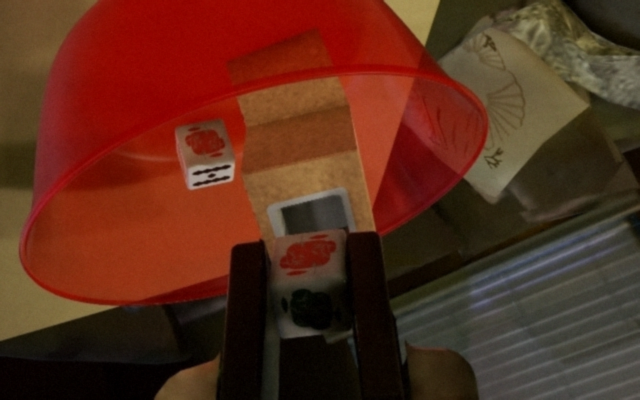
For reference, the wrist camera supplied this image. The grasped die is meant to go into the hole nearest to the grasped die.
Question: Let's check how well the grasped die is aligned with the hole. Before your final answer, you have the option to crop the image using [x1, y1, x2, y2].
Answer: [170, 90, 440, 360]
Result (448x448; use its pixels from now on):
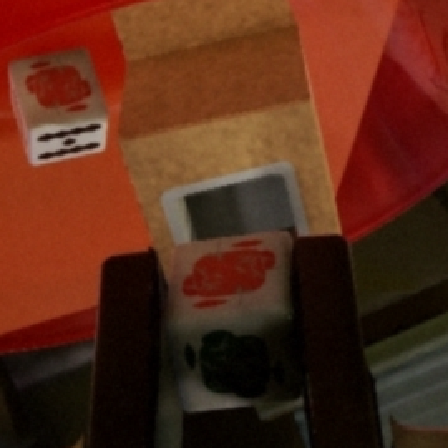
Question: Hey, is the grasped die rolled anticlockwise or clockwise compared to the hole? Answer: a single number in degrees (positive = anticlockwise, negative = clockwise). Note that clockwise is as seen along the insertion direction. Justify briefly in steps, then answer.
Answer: Across its leading end, its midline runs from (179, 285) to (295, 274)
Matched to the hole, that would run from (180, 290) to (294, 269)
So it's rolled about 7° clockwise
Answer: -7
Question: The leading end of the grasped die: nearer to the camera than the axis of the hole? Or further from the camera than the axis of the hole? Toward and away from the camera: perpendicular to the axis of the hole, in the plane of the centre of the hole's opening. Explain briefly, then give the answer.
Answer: Leading end at (237, 279), hole at (239, 230)
Gap along the axis ≈ 18.9 mm
Pushed straight in, it lands at (233, 200)
Its miss has a component of 30.1 px nearer to the camera
Scale that way ≈ 5.37 px/mm
Offset = 30.1 / 5.37 = 5.6 mm
Answer: Nearer
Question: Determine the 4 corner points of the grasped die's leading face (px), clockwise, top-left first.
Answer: (170, 236), (290, 225), (300, 320), (187, 330)
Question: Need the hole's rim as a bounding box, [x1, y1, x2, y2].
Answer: [170, 172, 305, 284]
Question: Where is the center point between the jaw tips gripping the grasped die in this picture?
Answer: (232, 293)
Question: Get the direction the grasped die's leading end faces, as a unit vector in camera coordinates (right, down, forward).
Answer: [-0.01, -0.56, 0.83]
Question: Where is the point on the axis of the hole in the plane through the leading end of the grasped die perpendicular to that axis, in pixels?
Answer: (243, 311)
